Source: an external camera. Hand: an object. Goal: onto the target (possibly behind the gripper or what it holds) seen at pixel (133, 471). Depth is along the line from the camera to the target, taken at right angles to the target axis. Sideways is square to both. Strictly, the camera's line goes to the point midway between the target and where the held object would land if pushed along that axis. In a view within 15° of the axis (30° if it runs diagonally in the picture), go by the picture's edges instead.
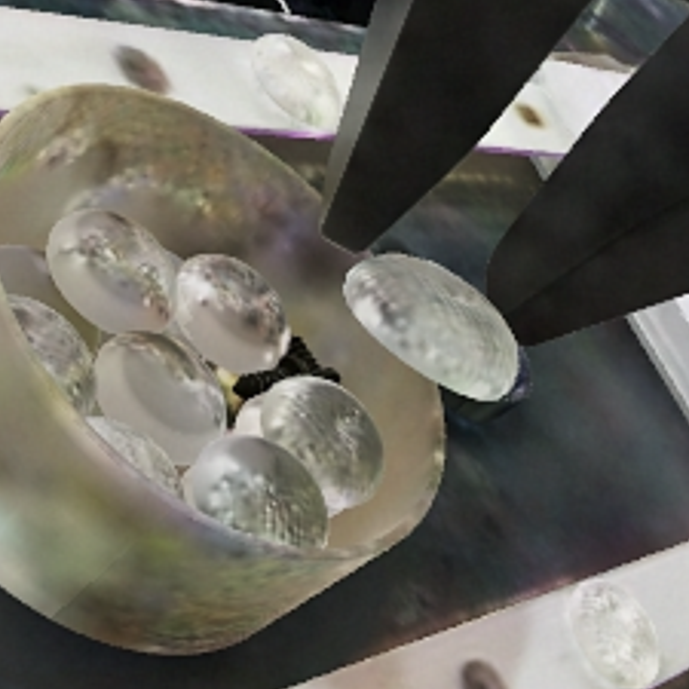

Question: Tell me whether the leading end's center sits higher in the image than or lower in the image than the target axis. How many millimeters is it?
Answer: 8.8 mm lower
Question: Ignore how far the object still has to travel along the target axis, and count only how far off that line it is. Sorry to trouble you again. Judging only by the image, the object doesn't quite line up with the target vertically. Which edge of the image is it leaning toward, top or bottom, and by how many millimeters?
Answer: Bottom, 8.8 mm
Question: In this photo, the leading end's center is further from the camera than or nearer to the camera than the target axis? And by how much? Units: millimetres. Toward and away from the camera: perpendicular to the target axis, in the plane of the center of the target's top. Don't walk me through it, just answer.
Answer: 4.7 mm further
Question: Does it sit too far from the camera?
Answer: Yes.
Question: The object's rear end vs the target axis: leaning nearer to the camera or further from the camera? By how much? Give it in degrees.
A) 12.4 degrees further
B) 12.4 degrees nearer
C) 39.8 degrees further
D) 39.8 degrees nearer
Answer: A
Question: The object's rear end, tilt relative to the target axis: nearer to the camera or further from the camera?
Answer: further
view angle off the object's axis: 73.5 degrees
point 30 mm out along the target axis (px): [342, 257]
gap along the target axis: 28.0 mm
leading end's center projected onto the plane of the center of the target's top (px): [221, 517]
